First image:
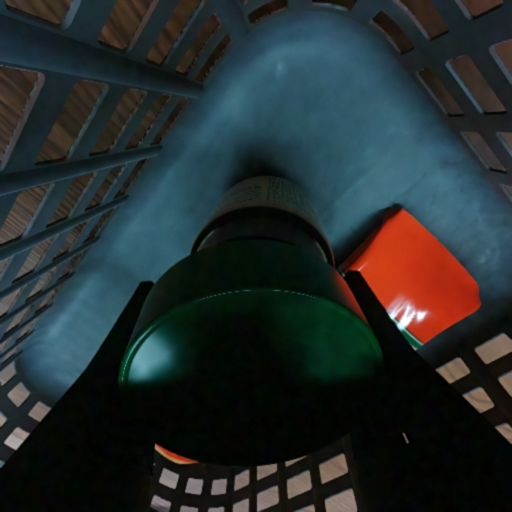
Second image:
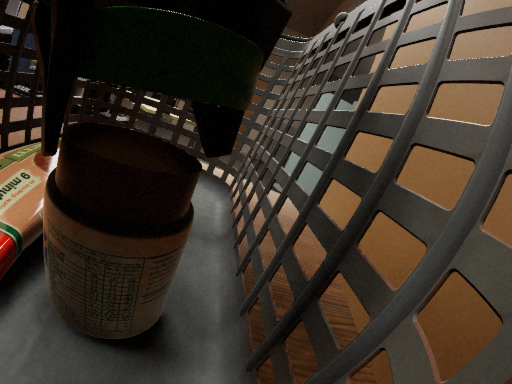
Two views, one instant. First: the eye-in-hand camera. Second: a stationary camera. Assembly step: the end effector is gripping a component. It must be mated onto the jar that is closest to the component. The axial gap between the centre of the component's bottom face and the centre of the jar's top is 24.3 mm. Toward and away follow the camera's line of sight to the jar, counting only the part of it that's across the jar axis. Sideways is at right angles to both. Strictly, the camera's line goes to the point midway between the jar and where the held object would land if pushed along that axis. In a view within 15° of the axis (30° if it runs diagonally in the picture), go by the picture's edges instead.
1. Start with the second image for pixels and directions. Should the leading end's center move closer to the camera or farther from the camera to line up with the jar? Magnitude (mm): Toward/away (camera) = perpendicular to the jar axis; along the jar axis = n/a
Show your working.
The second image: leading end at (161, 87), jar at (134, 143)
The first image: leading end at (250, 336), jar at (257, 305)
Let g be the gap along the axis, d the offset away from the second image's camera, and s the offset to the right in the second image
s ≈ 3.1 mm
In the second image it looks 22.2 mm out along the axis: 0.97 g + 0.23 d = 22.2
In the first image it looks 9.5 mm out along the axis: 0.61 g + 0.74 d - 0.28 s = 9.5
Solving: g = 24.3 mm, d = -6.0 mm
=> 6.0 mm farther

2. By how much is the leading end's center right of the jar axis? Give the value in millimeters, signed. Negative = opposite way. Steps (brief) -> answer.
Leading end at (161, 87), jar at (134, 143)
Gap along the axis ≈ 24.3 mm
Pushed straight on, it lands at (140, 149)
Its miss has a component of 7.8 px right
Scale that way ≈ 2.49 px/mm
Offset = 7.8 / 2.49 = 3.1 mm
=> 3.1

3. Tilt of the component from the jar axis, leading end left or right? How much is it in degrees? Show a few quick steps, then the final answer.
Leading end at (161, 87)
20 mm back along its center line: (177, 35)
If it were straight, that would be at (183, 37)
The difference has a component of 6.8 px left
At about 2.69 px/mm, that's 6.8 / 2.69 = 2.5 mm
Its tail end leans asin(2.5 / 20) = 7° that way, so its leading end points right
=> 7° right

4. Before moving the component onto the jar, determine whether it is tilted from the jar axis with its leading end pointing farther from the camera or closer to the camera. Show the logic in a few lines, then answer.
Leading end at (161, 87)
20 mm back along its center line: (177, 35)
If it were straight, that would be at (183, 37)
The difference has a component of 0.6 px closer to the camera
At about 0.57 px/mm, that's 0.6 / 0.57 = 1.1 mm
Its tail end leans asin(1.1 / 20) = 3° that way, so its leading end points farther from the camera
=> Farther
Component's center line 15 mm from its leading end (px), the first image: (253, 376)
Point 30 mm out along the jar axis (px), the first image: (250, 366)
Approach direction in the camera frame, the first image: [0.07, -0.46, 0.88]
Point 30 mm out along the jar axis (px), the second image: (159, 71)
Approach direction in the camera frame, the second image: [-0.39, 0.89, 0.25]
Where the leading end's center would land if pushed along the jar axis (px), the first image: (256, 291)

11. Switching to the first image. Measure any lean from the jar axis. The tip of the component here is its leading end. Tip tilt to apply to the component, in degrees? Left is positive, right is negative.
-8°

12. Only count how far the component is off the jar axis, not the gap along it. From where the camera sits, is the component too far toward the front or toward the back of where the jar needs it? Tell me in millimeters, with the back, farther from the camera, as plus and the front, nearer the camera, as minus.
-6.5 mm

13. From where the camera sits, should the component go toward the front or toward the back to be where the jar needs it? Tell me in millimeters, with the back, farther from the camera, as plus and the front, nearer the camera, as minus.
+6.5 mm
